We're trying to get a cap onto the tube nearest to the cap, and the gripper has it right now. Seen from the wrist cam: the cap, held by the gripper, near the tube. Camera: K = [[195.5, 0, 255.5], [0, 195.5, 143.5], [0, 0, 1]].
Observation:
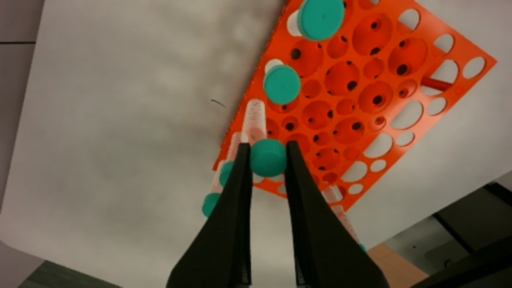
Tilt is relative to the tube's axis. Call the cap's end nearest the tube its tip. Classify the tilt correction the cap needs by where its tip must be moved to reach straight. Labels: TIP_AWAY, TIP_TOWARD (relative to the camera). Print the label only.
TIP_AWAY

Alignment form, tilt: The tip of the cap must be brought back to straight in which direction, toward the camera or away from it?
The tip must be brought back 9.9° away from the camera.

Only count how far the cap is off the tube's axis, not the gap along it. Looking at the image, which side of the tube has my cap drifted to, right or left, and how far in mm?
Right, 8.7 mm

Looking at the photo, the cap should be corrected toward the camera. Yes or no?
Yes

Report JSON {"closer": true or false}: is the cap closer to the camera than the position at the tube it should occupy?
{"closer": false}
